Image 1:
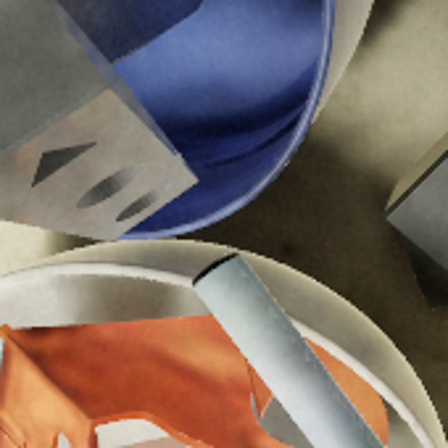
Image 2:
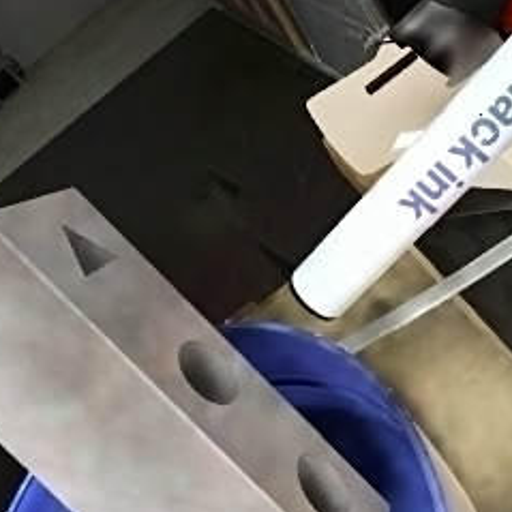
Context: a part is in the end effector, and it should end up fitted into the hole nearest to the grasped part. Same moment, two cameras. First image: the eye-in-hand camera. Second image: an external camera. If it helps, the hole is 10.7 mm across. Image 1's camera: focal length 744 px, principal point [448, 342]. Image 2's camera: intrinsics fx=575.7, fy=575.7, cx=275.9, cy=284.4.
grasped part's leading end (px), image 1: [213, 266]
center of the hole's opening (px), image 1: [110, 186]
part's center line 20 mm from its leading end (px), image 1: [296, 375]
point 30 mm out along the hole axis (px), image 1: [246, 358]
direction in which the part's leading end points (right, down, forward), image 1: [-0.58, -0.81, -0.11]
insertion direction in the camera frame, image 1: [-0.58, -0.79, -0.19]
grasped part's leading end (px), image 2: [310, 300]
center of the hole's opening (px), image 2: [209, 372]
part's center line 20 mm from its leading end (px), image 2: [416, 190]
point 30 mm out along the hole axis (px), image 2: [369, 229]
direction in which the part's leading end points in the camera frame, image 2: [-0.62, 0.68, 0.40]
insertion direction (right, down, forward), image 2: [-0.68, 0.62, 0.39]
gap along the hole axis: 16.6 mm
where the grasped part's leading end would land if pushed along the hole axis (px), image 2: [230, 370]
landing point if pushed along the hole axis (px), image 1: [139, 171]
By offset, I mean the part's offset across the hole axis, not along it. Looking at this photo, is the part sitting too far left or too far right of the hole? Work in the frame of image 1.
It's sitting too far right.
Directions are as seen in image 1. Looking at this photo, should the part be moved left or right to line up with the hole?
It should be moved left.
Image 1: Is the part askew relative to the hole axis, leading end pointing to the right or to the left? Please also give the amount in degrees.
1° right
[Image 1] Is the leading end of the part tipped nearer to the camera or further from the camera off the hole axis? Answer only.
further
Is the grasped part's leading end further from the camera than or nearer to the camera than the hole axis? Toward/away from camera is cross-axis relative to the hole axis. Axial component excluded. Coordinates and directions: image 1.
further
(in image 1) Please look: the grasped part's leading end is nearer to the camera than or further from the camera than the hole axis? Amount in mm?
2.0 mm further
